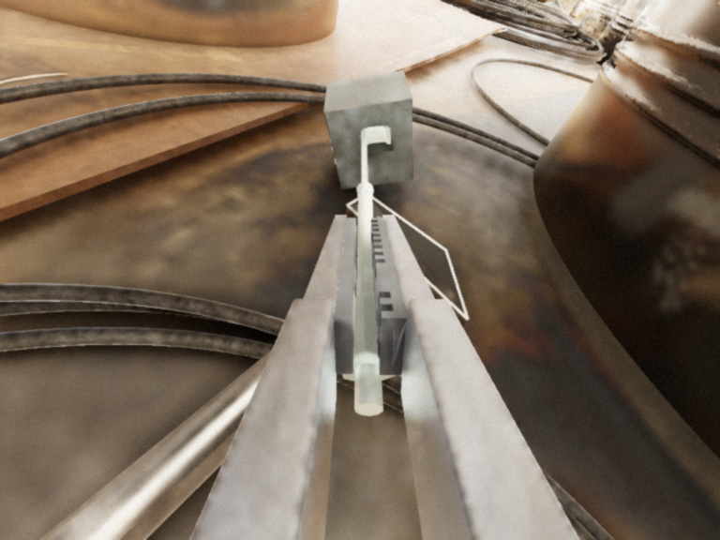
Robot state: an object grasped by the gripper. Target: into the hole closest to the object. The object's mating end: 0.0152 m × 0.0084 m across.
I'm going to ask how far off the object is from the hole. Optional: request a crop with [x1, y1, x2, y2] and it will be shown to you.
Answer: [310, 70, 440, 200]
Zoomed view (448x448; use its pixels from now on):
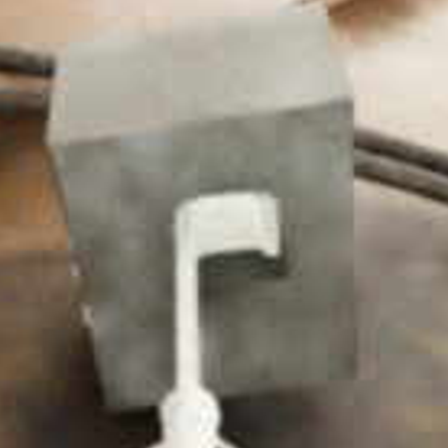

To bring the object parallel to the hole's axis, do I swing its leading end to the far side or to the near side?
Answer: Near side

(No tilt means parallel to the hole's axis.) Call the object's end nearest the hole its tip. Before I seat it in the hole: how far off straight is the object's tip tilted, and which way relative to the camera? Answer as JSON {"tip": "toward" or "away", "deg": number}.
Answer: {"tip": "away", "deg": 8}

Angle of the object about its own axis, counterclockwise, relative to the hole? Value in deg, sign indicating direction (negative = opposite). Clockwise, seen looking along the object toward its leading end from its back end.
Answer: -1

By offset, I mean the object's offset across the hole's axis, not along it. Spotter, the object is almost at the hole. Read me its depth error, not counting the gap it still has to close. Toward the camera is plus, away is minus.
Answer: +6.5 mm
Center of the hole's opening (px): (231, 251)
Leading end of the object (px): (226, 220)
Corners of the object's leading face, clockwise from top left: (185, 197), (263, 187), (267, 243), (191, 252)
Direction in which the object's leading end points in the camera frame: [0.00, -0.66, 0.75]
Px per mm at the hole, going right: 6.2
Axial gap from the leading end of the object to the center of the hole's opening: 2.7 mm
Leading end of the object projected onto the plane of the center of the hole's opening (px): (225, 212)
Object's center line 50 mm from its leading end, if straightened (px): (247, 409)
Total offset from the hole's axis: 6.5 mm
